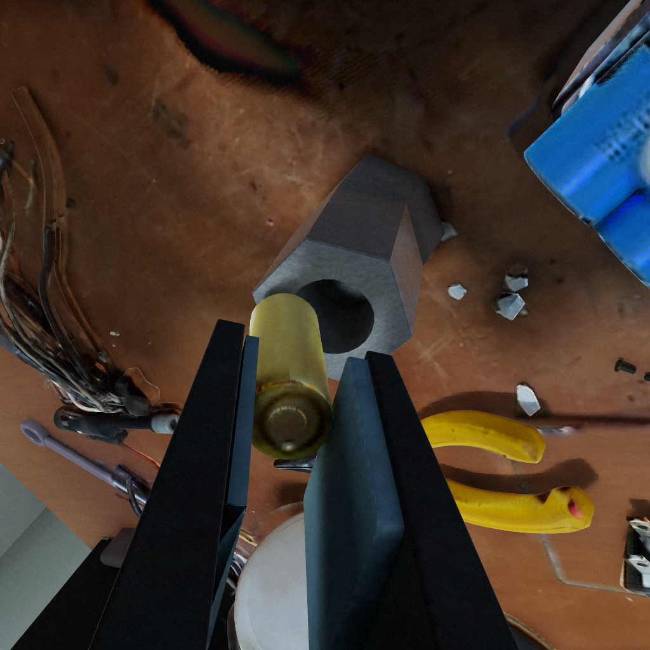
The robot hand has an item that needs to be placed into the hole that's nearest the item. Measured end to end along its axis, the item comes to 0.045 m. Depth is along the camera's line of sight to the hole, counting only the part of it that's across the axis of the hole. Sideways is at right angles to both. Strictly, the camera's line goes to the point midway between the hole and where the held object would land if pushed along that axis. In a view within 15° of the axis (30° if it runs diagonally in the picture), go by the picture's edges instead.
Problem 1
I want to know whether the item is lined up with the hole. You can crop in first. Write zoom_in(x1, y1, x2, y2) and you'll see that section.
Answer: zoom_in(80, 230, 380, 530)
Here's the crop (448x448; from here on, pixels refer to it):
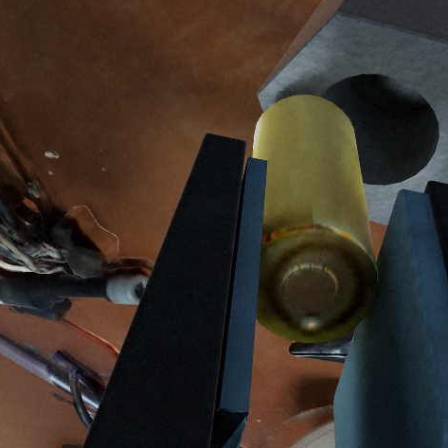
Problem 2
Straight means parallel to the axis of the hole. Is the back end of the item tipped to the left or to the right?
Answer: right
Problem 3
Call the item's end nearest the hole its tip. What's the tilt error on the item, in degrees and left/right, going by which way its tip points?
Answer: 11° left
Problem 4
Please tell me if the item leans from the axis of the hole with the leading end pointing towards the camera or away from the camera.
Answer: away
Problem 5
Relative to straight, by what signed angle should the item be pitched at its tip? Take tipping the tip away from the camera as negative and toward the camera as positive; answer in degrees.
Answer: +11°
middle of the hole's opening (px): (374, 127)
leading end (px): (304, 135)
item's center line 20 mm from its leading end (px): (306, 190)
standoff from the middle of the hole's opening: 4 mm
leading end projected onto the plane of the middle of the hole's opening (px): (311, 122)
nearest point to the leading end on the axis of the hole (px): (369, 140)
